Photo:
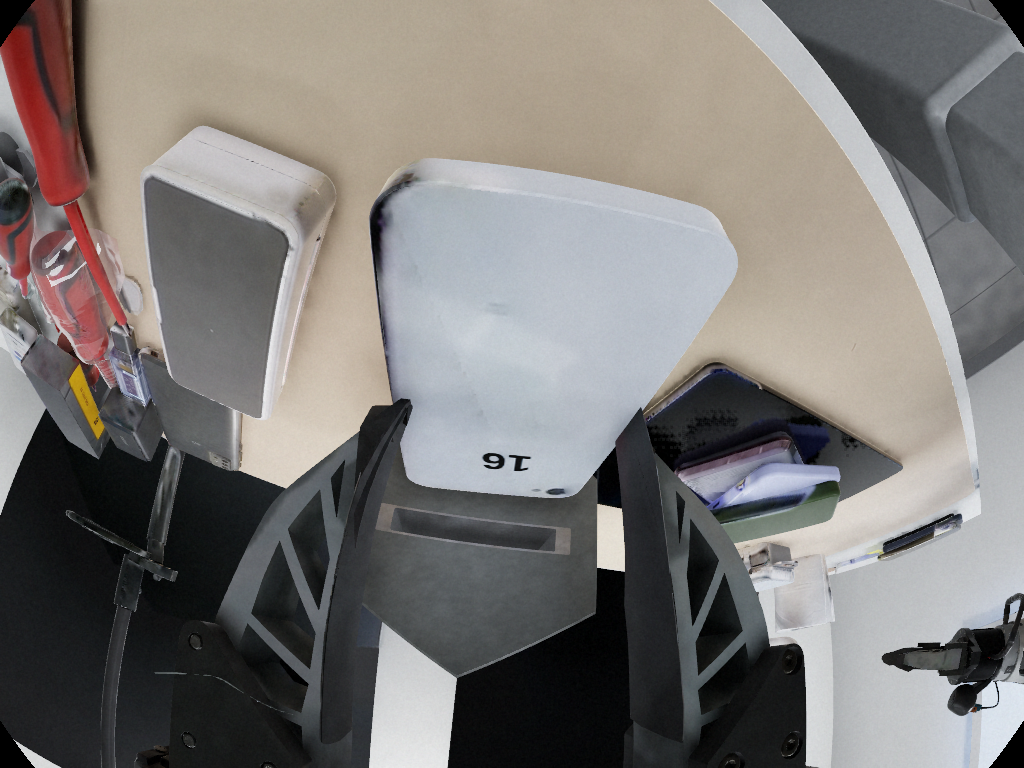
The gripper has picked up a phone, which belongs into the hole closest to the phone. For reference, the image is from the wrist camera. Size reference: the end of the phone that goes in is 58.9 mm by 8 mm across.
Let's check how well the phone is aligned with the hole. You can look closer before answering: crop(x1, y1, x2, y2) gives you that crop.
crop(210, 170, 740, 700)
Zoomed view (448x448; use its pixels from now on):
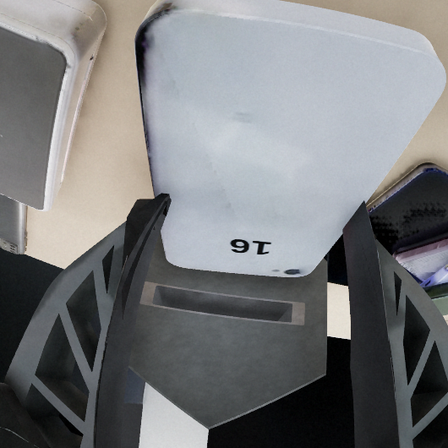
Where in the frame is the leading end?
(238, 265)
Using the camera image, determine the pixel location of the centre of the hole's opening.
(223, 305)
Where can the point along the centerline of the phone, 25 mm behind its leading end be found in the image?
(245, 240)
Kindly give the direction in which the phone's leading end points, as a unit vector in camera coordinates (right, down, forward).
[-0.14, 0.56, 0.81]
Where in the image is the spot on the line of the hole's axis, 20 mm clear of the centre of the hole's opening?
(225, 291)
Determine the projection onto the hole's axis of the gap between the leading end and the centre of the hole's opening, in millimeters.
9.2
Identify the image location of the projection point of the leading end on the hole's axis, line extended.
(224, 299)
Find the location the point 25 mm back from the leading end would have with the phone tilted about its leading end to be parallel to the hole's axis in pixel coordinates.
(244, 239)
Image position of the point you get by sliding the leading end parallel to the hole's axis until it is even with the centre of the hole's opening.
(236, 272)
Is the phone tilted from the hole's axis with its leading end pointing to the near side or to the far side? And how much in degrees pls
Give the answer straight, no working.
0 degrees
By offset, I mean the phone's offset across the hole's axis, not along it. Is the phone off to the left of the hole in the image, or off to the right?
It's off to the right.
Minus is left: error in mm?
2.6 mm
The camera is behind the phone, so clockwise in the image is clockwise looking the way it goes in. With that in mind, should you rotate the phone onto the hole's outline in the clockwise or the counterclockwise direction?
Rotate it in the clockwise direction.
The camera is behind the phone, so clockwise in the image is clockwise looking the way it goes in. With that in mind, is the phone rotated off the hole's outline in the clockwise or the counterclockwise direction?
It's rotated off in the counterclockwise direction.
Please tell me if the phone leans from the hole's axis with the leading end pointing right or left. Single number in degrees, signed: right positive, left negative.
-1
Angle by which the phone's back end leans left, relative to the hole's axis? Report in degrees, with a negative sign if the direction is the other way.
-1
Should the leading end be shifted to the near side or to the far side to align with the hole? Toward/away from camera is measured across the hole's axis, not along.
near side
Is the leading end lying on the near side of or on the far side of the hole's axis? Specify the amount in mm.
16.1 mm to the far side
